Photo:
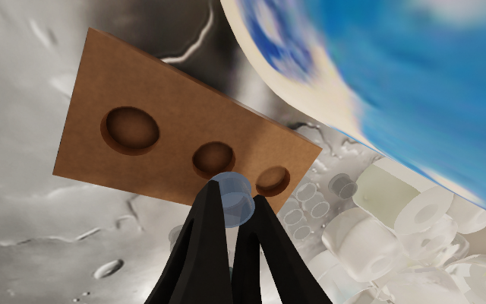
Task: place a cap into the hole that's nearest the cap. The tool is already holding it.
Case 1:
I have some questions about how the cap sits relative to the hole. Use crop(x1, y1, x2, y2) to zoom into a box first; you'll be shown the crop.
crop(150, 130, 280, 260)
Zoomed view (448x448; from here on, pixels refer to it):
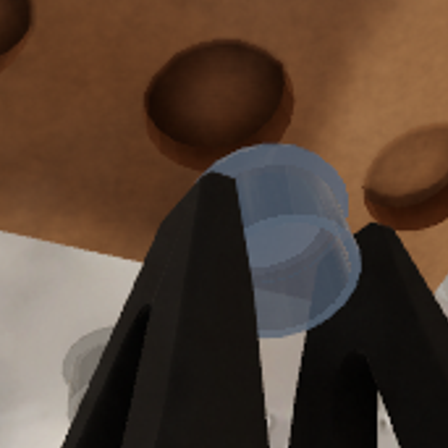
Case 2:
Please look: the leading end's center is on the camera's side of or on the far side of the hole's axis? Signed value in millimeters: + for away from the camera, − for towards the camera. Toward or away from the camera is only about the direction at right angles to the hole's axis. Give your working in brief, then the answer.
Leading end at [265, 212], hole at [220, 108]
Gap along the axis ≈ 24.9 mm
Pushed straight in, it lands at [236, 121]
Its miss has a component of 16.4 px away from the camera
Scale that way ≈ 5.14 px/mm
Offset = 16.4 / 5.14 = 3.2 mm
Final answer: 3.2
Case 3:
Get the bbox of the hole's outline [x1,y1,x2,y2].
[142, 39, 294, 171]
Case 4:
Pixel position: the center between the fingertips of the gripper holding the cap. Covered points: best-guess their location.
[280, 219]
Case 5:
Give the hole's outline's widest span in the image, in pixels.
152 px
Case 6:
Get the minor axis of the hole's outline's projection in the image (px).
130 px
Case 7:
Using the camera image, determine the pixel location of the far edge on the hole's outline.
[239, 168]
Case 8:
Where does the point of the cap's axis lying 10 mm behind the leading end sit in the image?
[279, 262]
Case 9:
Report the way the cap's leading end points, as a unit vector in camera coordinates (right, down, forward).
[-0.25, -0.44, 0.87]
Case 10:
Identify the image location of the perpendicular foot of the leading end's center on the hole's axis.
[246, 198]
